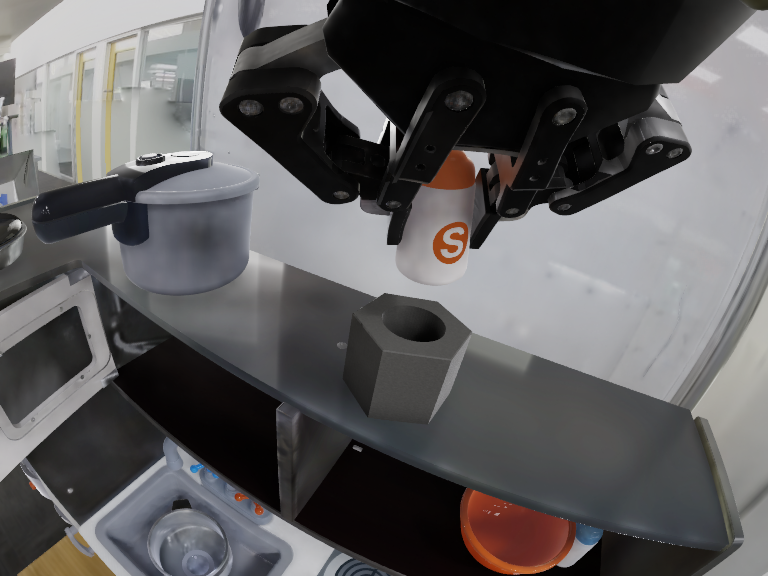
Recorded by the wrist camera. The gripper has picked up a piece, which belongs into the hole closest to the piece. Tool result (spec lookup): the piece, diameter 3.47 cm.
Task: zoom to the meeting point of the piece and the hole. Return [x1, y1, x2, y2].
[230, 130, 500, 400]
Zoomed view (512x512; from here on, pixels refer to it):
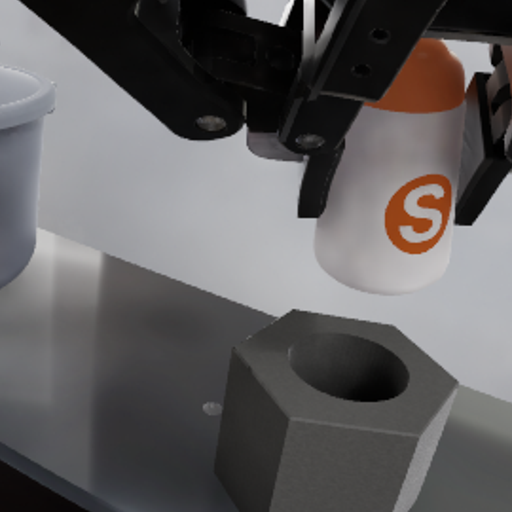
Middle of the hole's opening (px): [349, 365]
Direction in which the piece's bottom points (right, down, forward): [-0.03, 0.79, 0.61]
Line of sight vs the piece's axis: 57°
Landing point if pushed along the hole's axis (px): [349, 380]
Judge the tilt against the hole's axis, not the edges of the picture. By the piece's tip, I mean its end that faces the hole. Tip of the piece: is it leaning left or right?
Right.
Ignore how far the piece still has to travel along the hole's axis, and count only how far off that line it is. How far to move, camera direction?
8.4 mm away from the camera.
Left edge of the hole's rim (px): [289, 349]
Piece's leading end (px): [380, 260]
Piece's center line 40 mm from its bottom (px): [397, 114]
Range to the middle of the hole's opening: 20.3 cm
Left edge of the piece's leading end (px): [317, 250]
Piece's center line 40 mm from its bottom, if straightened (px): [416, 108]
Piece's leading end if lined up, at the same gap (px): [379, 247]
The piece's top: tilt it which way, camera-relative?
Away from the camera.
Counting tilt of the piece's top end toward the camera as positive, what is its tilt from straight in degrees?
12°
